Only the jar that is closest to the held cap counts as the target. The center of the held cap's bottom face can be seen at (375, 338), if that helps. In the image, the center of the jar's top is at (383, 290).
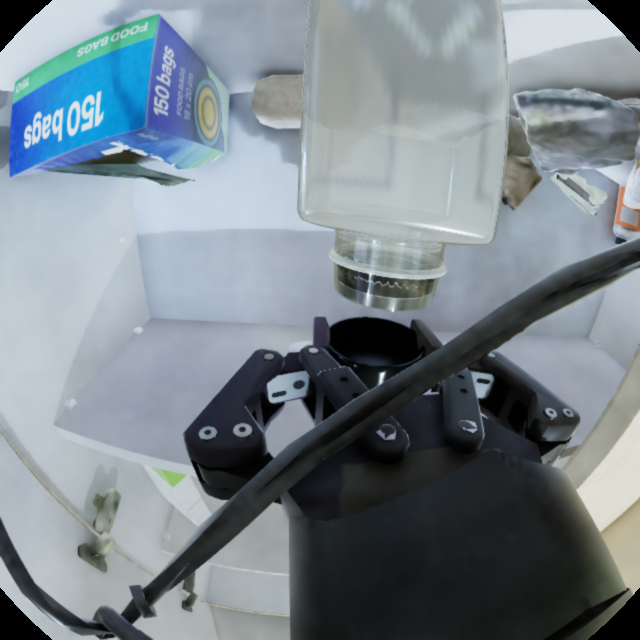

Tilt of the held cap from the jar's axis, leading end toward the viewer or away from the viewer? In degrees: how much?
Away, 1°
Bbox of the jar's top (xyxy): [334, 274, 432, 312]
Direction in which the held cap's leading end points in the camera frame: [0.03, -0.90, -0.43]
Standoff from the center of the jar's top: 27.1 mm
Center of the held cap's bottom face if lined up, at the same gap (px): (376, 338)
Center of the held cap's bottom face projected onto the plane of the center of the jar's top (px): (382, 290)
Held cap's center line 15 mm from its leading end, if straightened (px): (371, 361)
